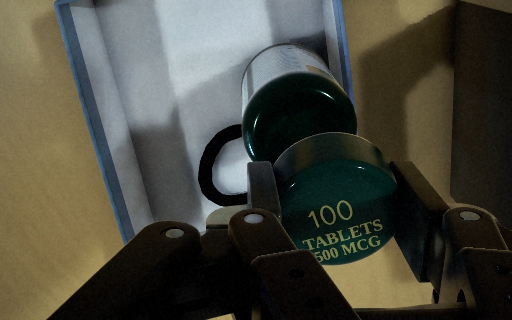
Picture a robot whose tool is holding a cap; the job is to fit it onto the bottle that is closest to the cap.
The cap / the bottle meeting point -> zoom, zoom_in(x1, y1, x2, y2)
zoom_in(160, 40, 440, 320)
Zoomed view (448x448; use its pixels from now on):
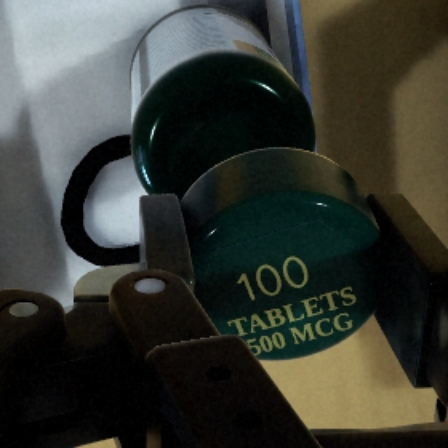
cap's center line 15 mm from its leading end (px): (281, 277)
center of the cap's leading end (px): (269, 230)
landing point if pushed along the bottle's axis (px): (245, 163)
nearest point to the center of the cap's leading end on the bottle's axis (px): (256, 248)
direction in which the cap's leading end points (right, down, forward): [-0.03, -0.55, 0.84]
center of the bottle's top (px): (234, 179)
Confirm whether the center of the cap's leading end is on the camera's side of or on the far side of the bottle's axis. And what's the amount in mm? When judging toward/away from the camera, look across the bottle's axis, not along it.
camera's side, 3 mm
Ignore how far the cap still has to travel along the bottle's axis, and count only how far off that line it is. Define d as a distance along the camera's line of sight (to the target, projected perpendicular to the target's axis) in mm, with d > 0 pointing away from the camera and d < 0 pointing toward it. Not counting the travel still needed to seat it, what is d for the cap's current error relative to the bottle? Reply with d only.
-3
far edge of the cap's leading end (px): (294, 301)
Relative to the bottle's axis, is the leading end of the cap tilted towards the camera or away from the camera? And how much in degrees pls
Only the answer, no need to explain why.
towards, 11 degrees
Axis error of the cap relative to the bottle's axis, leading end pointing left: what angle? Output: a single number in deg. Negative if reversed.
-4
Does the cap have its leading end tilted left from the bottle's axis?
no
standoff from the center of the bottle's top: 39 mm
